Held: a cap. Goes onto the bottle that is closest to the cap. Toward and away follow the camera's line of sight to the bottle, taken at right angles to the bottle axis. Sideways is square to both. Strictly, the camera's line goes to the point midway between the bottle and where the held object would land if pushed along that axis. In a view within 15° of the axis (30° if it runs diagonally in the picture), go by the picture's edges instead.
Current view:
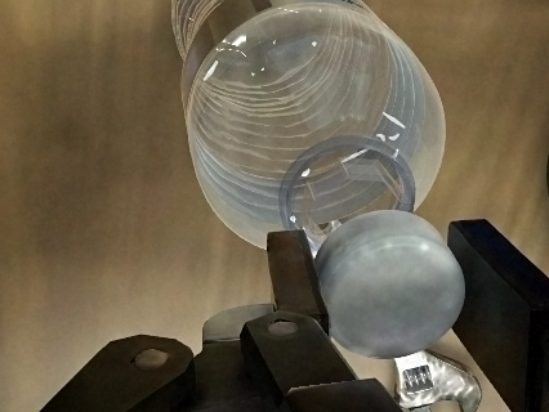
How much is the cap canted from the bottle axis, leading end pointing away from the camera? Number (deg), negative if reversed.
-2
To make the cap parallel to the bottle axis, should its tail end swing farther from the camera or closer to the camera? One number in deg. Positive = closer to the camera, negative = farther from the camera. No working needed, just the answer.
2
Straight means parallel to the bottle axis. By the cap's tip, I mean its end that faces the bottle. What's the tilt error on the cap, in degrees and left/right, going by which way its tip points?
2° right
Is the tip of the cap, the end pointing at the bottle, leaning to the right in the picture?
Yes
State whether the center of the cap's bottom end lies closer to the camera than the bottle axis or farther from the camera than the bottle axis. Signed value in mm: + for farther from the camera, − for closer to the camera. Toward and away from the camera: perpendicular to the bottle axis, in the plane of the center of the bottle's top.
2.7
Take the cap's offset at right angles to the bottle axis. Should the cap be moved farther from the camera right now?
No
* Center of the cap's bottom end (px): (379, 271)
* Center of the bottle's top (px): (357, 219)
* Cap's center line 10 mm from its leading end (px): (392, 302)
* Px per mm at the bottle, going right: 4.9
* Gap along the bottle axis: 16.0 mm
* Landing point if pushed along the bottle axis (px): (361, 230)
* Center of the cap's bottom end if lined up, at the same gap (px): (376, 259)
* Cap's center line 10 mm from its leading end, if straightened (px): (393, 300)
